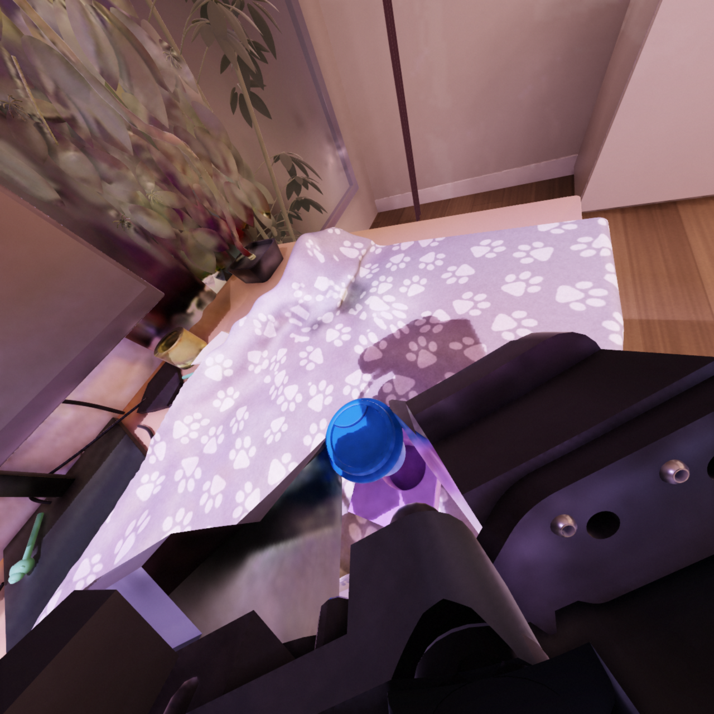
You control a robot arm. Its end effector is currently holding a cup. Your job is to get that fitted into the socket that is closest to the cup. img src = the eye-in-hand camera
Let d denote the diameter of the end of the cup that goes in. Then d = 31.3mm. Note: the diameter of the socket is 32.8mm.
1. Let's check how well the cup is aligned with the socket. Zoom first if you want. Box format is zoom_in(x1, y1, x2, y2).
zoom_in(340, 400, 470, 530)
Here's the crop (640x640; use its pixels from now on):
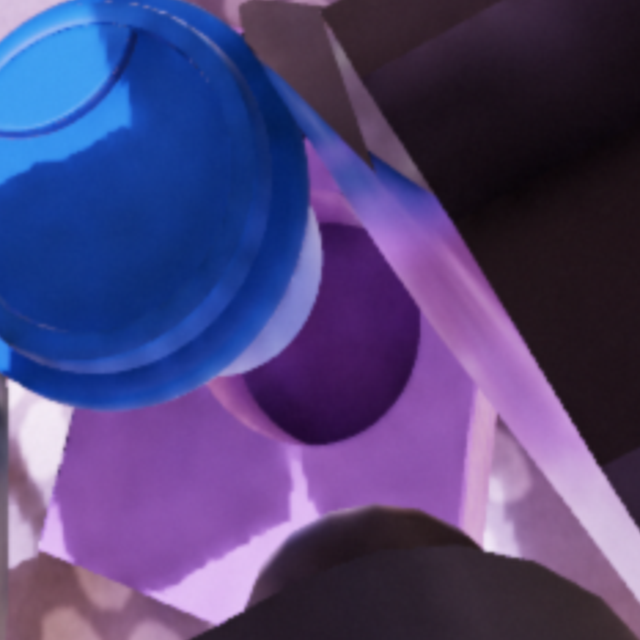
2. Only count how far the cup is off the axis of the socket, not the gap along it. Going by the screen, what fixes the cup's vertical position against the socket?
Bring it lower
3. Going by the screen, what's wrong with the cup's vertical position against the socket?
It's high
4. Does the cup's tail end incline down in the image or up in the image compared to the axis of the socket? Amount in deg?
0°
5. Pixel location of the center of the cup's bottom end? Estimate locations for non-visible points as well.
(214, 254)
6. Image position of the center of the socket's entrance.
(297, 308)
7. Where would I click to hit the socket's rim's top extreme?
(285, 185)
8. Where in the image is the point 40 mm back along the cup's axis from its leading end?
(102, 178)
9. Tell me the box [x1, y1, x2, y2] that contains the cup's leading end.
[112, 143, 324, 377]
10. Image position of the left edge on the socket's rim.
(183, 314)
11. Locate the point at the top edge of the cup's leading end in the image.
(208, 143)
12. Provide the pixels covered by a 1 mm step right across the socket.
7.2
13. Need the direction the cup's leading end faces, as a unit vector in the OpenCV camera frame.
[0.36, 0.51, 0.78]
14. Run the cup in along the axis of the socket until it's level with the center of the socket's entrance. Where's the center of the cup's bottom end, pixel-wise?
(261, 284)
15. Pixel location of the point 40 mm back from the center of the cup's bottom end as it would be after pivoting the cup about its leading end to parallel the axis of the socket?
(102, 180)
